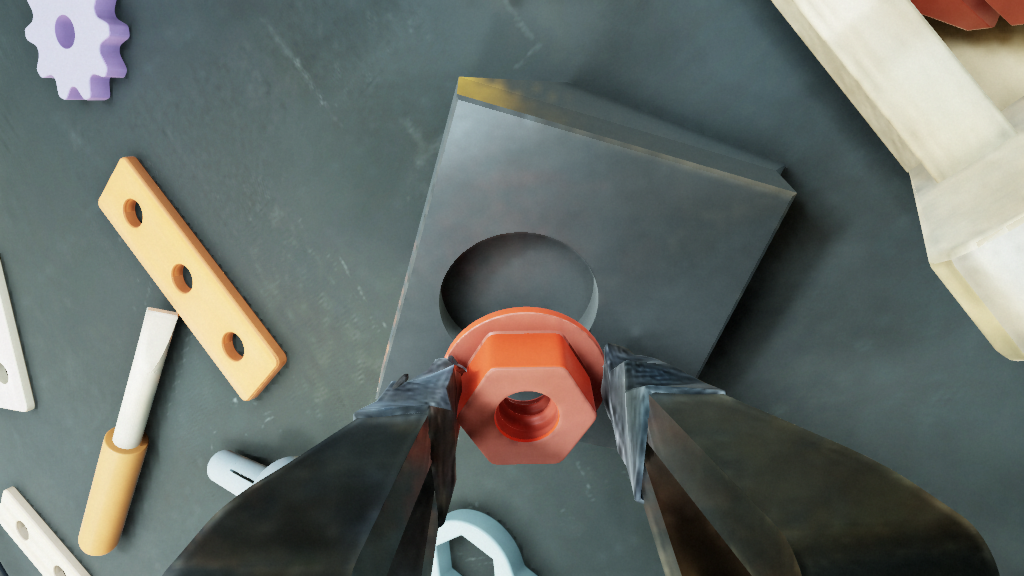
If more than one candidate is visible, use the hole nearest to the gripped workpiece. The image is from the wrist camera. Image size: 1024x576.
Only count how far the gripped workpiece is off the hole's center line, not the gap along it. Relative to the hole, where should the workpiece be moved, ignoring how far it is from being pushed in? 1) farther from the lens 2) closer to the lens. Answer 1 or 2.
2
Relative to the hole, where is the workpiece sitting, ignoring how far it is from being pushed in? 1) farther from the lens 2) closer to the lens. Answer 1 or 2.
1
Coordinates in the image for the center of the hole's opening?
(518, 304)
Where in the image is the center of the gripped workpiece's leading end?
(523, 375)
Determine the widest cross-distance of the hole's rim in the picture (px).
159 px
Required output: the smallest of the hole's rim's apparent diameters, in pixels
135 px
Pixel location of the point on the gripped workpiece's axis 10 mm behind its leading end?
(526, 406)
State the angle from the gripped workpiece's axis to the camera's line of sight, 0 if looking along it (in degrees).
37°
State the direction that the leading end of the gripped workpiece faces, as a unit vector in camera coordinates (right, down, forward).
[-0.03, -0.49, 0.87]
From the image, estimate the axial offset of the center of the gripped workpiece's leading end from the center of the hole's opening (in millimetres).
24 mm
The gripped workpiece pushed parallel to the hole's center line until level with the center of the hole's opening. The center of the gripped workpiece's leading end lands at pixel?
(518, 312)
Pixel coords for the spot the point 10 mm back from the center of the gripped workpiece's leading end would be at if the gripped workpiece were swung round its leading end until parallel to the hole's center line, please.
(526, 406)
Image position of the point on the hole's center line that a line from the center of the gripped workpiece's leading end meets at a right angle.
(524, 366)
